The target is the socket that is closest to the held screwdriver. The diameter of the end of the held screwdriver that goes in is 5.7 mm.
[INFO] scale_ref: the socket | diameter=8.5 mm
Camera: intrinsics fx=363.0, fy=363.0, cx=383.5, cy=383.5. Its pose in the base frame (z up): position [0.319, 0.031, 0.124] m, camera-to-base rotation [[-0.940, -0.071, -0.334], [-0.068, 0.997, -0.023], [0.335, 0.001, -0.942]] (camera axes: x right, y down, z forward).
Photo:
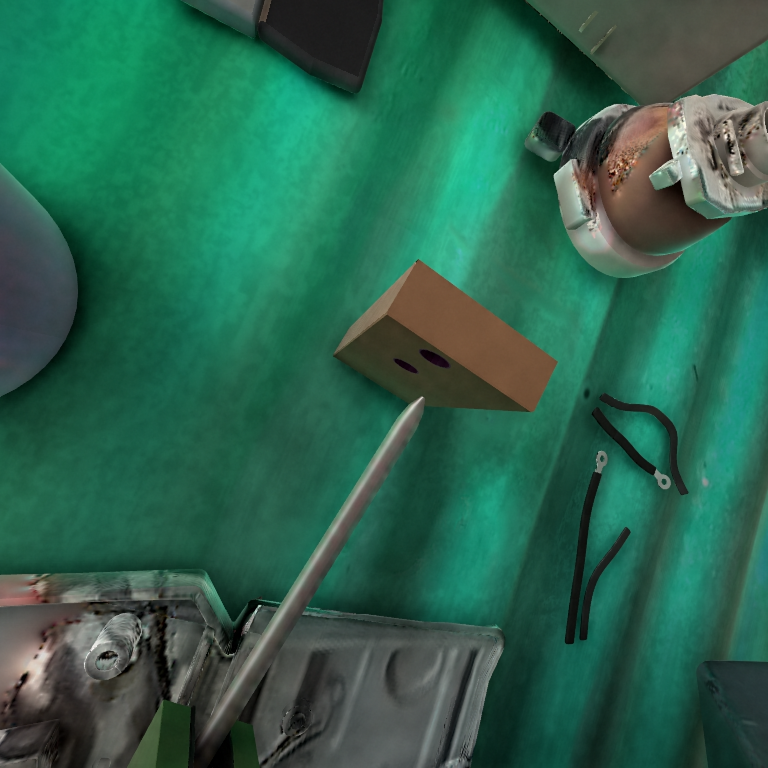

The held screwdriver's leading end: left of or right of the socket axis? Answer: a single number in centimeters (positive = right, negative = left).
0.23
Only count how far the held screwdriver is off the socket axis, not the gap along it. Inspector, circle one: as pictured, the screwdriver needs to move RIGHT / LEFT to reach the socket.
Left
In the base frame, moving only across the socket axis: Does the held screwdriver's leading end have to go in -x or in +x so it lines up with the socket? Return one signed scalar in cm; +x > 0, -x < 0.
0.21
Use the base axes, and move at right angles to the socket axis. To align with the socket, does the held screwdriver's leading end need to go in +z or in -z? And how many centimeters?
0.03 cm -z
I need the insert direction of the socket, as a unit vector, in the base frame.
[-0.46, -0.89, 0.00]
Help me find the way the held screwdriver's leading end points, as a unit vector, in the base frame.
[-0.47, -0.88, 0.10]
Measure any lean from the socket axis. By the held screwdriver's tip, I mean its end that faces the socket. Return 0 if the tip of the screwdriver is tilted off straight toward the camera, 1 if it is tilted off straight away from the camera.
0
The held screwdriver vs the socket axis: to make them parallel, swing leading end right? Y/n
No
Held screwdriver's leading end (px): (423, 397)
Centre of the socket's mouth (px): (434, 358)
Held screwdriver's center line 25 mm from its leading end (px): (371, 480)
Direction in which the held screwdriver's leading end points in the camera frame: [0.54, -0.84, 0.08]
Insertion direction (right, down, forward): [0.49, -0.85, 0.17]
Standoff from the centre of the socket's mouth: 1.04 cm
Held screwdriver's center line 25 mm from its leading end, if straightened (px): (375, 484)
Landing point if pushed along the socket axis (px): (441, 363)
